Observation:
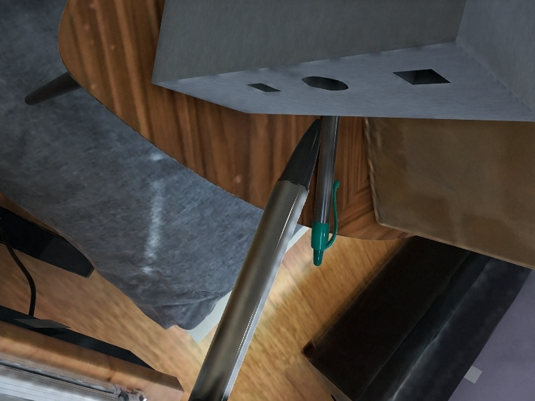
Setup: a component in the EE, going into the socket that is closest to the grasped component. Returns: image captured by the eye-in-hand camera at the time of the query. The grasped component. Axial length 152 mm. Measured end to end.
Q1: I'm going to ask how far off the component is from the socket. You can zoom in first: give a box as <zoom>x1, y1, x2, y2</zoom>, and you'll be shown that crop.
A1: <zoom>240, 10, 460, 230</zoom>
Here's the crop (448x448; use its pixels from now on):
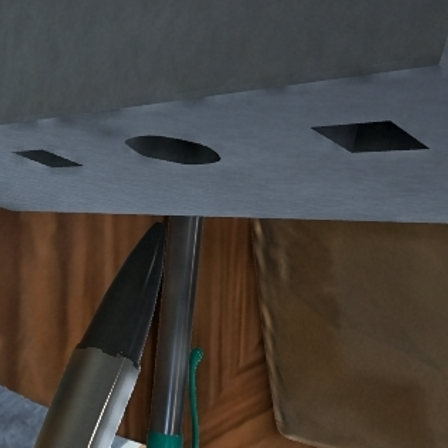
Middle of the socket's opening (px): (172, 150)
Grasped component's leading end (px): (160, 224)
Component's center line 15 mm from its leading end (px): (118, 331)
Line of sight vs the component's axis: 69°
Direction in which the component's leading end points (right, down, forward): [0.37, -0.92, 0.10]
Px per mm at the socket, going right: 8.1
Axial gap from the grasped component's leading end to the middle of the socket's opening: 8.7 mm
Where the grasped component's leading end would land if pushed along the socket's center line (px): (175, 156)
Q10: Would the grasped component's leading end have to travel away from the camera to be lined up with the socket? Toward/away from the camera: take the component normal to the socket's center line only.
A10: No
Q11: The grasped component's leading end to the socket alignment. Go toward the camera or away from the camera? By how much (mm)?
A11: 2.3 mm toward
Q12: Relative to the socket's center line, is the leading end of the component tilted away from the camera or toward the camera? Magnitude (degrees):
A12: 12° away
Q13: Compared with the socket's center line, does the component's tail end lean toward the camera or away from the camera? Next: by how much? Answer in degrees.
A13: 12° toward
